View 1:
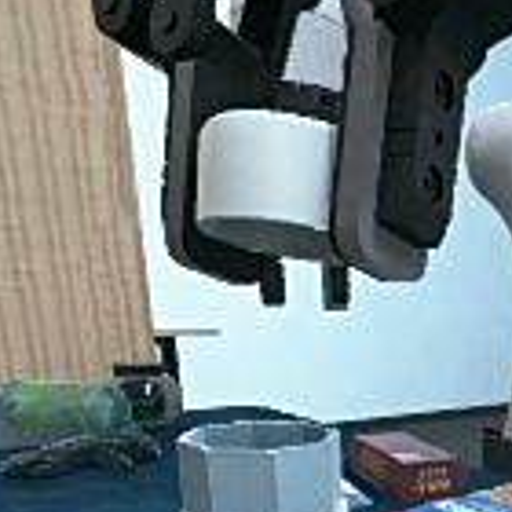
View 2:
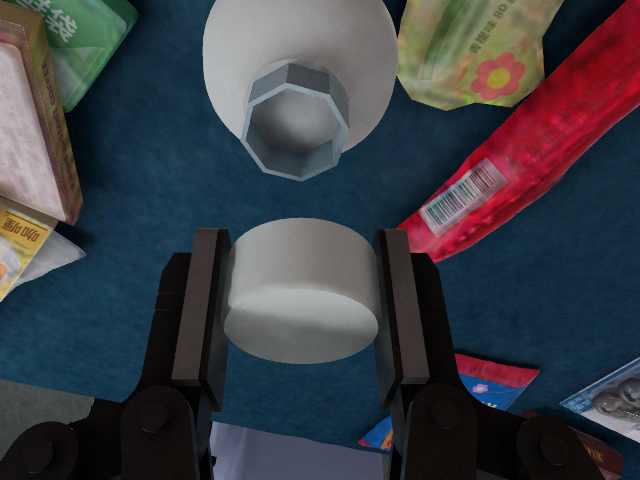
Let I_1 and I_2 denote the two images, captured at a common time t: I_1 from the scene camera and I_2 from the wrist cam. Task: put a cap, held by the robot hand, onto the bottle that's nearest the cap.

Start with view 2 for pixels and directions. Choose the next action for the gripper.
Tilt the cap's tail end 11° to the near side, pivoting on its leading end. Move the cap 4 mm left and 16 mm to the near side. Then guide it straight on.
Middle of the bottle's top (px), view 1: [261, 434]
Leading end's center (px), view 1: [294, 243]
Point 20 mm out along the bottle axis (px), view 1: [252, 327]
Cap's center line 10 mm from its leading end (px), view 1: [296, 189]
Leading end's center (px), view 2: [302, 266]
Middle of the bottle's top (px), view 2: [294, 135]
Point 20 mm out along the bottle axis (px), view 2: [290, 175]
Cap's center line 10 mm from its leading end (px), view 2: [302, 301]
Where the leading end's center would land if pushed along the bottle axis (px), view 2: [306, 184]
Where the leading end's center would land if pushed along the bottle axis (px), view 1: [304, 420]

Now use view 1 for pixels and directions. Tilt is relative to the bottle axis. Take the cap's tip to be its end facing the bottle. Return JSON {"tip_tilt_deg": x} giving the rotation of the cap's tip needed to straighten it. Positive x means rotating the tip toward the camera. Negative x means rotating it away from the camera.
{"tip_tilt_deg": -8}

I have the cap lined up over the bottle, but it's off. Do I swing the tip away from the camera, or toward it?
Away from the camera.
